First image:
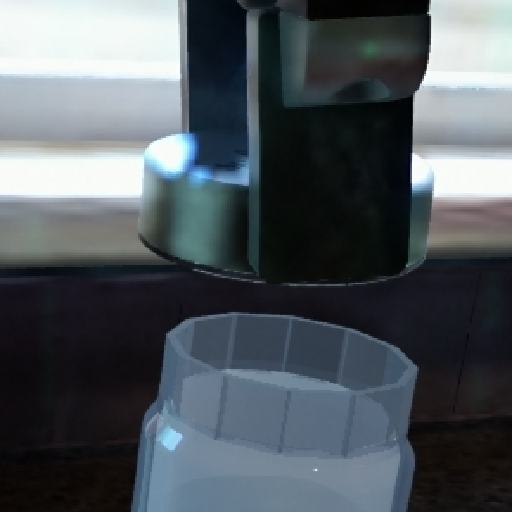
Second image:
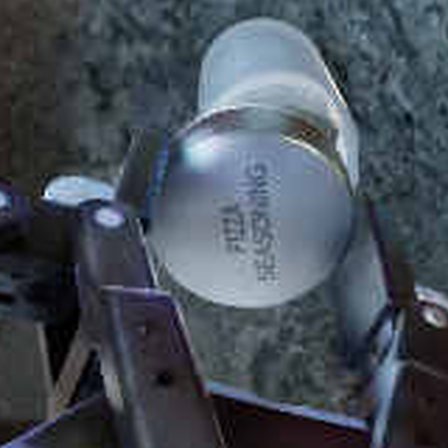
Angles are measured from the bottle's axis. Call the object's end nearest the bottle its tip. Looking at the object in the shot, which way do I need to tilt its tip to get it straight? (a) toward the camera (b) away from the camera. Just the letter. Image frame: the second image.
b

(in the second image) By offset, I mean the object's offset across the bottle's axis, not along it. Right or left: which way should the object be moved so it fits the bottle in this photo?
right

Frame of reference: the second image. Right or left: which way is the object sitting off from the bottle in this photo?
left

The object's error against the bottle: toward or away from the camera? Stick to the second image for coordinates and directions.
Toward

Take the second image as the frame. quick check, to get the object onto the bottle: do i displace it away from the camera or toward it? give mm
away from the camera, 2 mm
